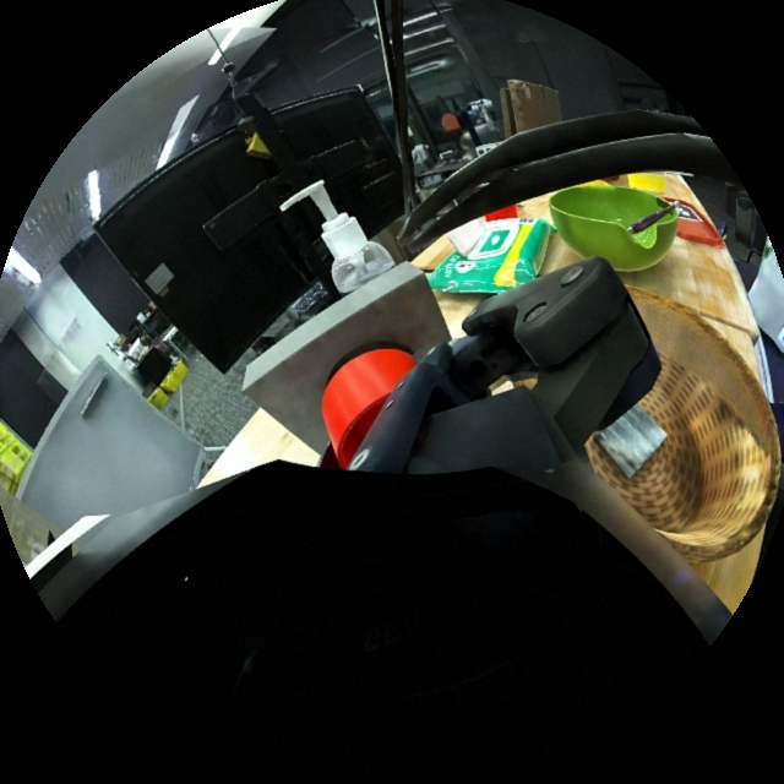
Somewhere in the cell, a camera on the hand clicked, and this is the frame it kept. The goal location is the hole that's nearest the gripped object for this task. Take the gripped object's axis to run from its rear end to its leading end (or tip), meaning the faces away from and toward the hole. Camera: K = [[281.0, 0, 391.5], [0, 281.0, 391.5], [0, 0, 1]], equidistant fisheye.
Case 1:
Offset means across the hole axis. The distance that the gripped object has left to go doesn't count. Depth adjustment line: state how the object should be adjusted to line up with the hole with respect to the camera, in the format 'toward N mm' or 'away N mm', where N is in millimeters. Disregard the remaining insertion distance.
away 8.9 mm
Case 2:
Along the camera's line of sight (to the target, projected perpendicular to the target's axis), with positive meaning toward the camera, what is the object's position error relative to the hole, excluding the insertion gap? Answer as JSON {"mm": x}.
{"mm": 8.9}
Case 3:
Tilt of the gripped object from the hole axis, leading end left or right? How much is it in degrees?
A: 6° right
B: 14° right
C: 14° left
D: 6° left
D
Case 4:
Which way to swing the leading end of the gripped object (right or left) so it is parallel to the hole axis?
Right
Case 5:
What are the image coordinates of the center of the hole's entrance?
[376, 385]
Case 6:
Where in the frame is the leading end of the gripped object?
[374, 395]
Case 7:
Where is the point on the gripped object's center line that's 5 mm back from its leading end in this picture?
[378, 401]
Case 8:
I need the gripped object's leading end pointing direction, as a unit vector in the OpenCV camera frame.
[-0.42, -0.59, 0.69]
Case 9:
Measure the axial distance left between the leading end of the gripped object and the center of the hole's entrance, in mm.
17.2 mm
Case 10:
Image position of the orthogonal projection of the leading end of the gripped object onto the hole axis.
[384, 404]
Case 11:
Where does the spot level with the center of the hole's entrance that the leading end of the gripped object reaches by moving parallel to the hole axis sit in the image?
[367, 377]
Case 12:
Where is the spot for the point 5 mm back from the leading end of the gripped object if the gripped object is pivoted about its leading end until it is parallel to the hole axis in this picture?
[377, 401]
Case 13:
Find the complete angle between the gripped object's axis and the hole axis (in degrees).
7°
